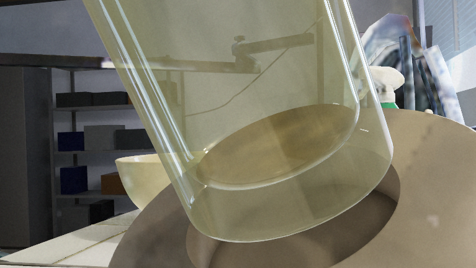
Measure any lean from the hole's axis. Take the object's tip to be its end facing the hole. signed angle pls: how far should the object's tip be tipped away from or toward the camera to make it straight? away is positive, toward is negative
+4°
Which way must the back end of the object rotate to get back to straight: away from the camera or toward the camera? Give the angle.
Toward the camera, 4°
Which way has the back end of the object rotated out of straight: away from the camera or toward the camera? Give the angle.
Away from the camera, 4°
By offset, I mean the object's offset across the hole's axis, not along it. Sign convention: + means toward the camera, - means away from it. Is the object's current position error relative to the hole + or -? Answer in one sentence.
The error is -.
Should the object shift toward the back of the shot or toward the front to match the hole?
Toward the front
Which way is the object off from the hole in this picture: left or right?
right
